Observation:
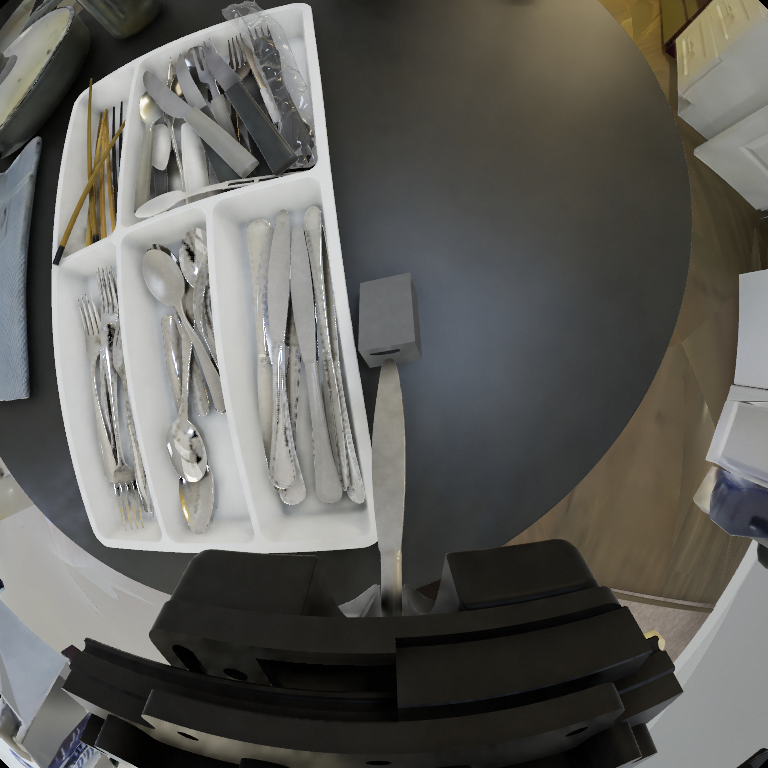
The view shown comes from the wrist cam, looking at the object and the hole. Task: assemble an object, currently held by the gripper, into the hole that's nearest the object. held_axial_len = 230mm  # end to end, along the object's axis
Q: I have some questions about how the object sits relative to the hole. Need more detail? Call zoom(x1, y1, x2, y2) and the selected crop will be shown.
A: zoom(310, 290, 460, 440)
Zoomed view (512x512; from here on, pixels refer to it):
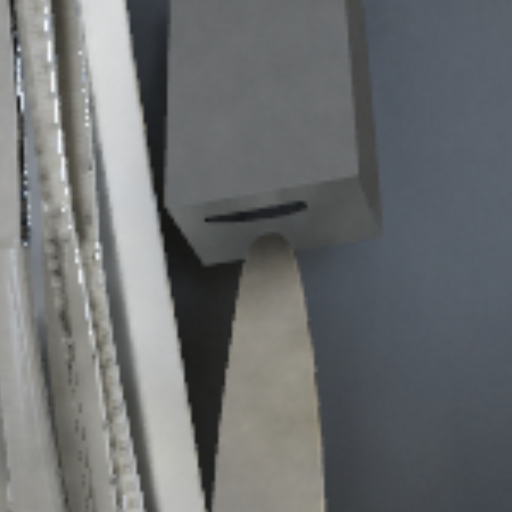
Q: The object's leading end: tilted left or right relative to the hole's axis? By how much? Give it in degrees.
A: 0 degrees
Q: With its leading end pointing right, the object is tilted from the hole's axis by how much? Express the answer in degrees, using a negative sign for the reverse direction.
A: 0
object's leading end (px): (268, 233)
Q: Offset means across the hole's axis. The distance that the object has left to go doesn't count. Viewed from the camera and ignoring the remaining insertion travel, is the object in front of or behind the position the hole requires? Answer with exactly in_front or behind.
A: behind
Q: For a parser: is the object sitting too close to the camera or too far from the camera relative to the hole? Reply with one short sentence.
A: It is too far from the camera.
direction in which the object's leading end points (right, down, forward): [-0.01, -0.81, 0.58]
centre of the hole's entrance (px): (256, 214)
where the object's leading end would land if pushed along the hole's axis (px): (268, 222)
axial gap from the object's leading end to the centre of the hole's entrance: 2.3 mm
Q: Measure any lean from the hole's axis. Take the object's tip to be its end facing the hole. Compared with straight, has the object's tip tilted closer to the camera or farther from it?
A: Farther from the camera.
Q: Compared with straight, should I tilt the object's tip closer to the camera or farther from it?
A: Closer to the camera.
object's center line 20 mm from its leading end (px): (270, 326)
